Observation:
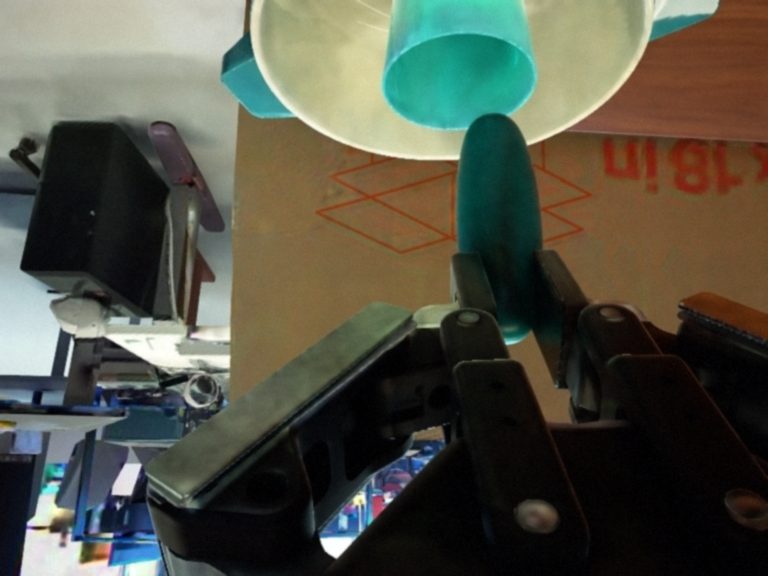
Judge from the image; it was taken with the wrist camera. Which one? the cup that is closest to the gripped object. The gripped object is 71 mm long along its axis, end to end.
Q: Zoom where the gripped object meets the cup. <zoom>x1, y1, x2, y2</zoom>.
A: <zoom>220, 0, 680, 460</zoom>
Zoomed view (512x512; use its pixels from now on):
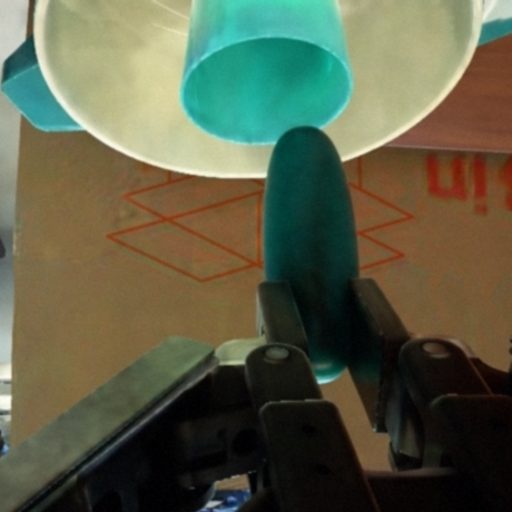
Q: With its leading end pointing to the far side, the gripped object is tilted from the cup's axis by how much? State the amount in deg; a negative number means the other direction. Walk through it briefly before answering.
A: If it were straight, the gripped object would be seen about 56° from end-on
It's seen about 57° from end-on
Its rear end leans 57 - 56 = 1° to the far side, so its leading end points to the near side
So: -1
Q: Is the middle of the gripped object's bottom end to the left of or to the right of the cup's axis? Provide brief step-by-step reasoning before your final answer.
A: Leading end at [302, 132], cup at [265, 96]
Gap along the axis ≈ 13.0 mm
Pushed straight in, it lands at [300, 93]
Its miss has a component of 34.8 px right
Scale that way ≈ 3.57 px/mm
Offset = 34.8 / 3.57 = 9.7 mm
So: Right
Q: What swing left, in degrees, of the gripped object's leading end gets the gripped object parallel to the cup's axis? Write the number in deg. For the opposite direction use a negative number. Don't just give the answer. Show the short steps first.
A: Leading end at [302, 132]
50 mm back along its center line: [311, 302]
If it were straight, that would be at [310, 301]
The difference has a component of 1.3 px right
At about 4.02 px/mm, that's 1.3 / 4.02 = 0.3 mm
Its rear end leans asin(0.3 / 50) = 0° that way
So: 0
